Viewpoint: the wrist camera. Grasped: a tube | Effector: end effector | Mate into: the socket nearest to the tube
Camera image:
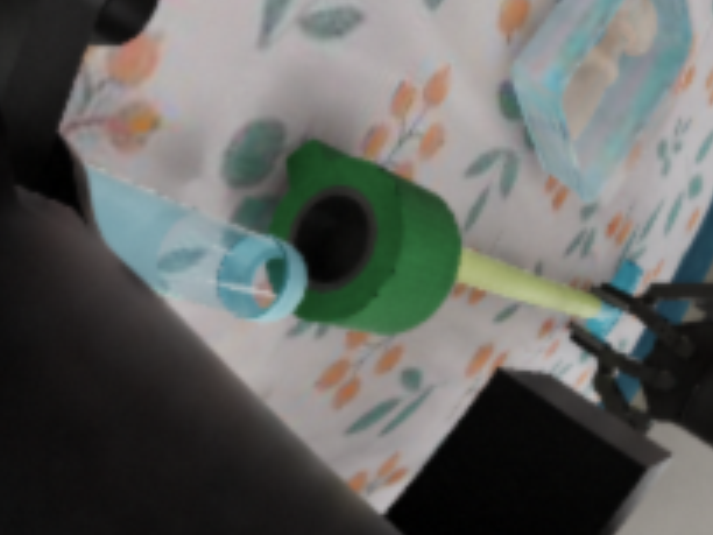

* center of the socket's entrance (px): (330, 238)
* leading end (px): (274, 283)
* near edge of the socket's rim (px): (366, 247)
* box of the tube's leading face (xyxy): [241, 244, 308, 322]
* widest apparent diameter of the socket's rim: 92 px
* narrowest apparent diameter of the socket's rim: 70 px
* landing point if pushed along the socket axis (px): (313, 293)
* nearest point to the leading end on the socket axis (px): (292, 225)
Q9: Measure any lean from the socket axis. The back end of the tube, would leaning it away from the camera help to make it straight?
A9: Yes
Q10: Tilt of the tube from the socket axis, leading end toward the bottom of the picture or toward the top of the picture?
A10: down
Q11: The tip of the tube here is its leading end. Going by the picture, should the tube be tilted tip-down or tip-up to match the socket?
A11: tip-up
